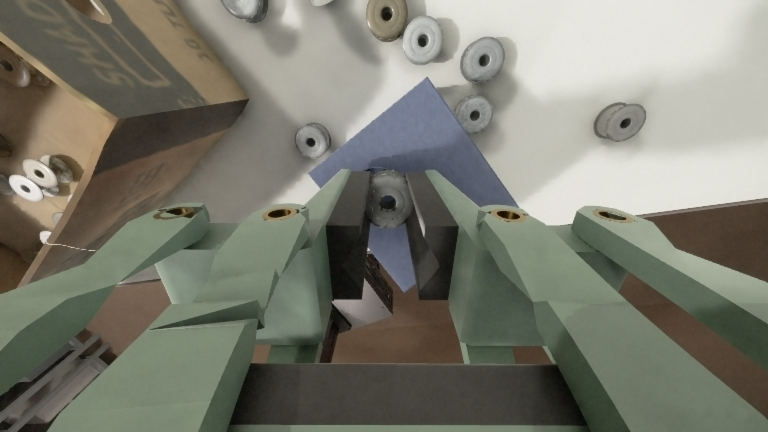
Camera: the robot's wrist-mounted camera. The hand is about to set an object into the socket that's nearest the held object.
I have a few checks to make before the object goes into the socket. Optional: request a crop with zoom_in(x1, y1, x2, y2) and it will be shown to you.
zoom_in(300, 100, 460, 260)
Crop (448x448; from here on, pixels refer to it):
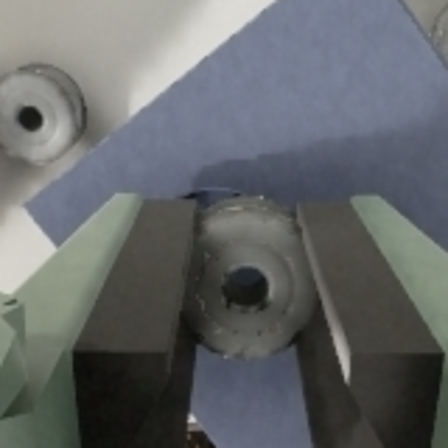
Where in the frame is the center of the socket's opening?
[214, 266]
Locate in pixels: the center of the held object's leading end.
[246, 266]
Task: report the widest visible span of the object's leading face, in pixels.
142 px
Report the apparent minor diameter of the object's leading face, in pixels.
137 px
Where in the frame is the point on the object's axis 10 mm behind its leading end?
[246, 284]
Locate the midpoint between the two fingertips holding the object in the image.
[246, 274]
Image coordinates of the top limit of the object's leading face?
[246, 194]
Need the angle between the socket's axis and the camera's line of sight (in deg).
3.2 degrees
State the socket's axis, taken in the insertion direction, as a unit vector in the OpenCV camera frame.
[-0.01, -0.14, 0.99]
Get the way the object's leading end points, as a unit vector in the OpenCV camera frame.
[0.01, -0.33, 0.94]
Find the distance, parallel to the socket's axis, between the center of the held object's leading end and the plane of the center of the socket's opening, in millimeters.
Can't tell exactly when looking along the axis: about 2 to 14 mm. A side view would help.
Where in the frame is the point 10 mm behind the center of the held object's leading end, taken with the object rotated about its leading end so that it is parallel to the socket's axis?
[248, 270]
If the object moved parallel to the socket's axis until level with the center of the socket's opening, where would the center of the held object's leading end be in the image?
[245, 264]
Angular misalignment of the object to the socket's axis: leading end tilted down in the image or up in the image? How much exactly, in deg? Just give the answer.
up, 11.6 degrees
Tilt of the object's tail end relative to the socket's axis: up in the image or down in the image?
down
